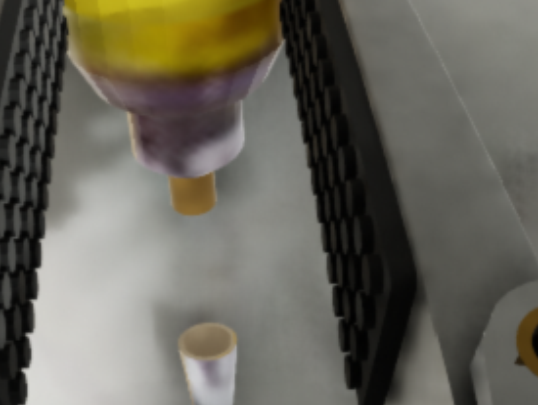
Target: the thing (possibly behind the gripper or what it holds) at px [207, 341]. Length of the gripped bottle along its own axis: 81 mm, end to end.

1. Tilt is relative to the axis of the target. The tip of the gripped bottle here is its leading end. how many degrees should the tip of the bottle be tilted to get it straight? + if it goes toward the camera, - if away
+7.6°
